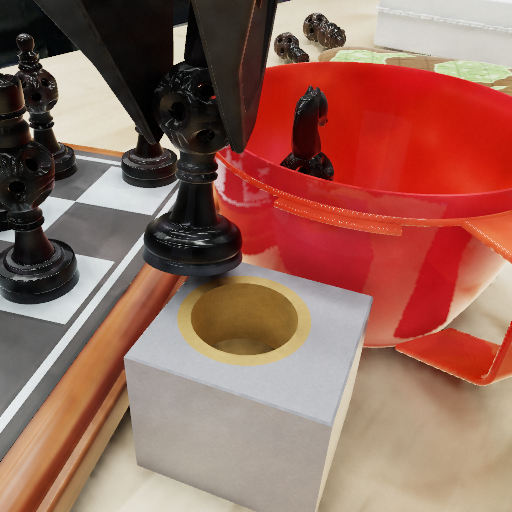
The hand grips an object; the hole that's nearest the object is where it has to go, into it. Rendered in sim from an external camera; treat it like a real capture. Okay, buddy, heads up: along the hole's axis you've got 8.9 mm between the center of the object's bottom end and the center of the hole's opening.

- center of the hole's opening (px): (244, 316)
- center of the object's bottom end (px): (193, 256)
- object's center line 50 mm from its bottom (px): (199, 90)
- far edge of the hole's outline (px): (243, 283)
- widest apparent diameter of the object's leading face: 100 px
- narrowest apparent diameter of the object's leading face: 40 px
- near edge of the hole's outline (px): (246, 355)
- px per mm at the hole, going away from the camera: 2.2
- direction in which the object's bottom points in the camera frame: [-0.08, 0.91, 0.40]
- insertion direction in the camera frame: [-0.05, 0.82, 0.58]
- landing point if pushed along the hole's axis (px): (193, 278)
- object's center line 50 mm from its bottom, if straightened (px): (190, 99)
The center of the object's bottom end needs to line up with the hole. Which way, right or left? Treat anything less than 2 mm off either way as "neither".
right
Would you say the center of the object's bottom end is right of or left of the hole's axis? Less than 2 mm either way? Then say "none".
left
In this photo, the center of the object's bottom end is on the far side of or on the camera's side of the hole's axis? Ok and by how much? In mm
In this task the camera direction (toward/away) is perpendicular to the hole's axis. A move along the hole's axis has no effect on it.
far side, 18 mm
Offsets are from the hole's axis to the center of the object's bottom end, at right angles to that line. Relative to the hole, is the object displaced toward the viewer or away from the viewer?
Away from the viewer
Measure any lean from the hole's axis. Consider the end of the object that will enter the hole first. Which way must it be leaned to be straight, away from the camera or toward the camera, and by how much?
Away from the camera, 12°
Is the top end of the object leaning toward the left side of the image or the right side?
Right side
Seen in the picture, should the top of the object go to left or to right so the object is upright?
left
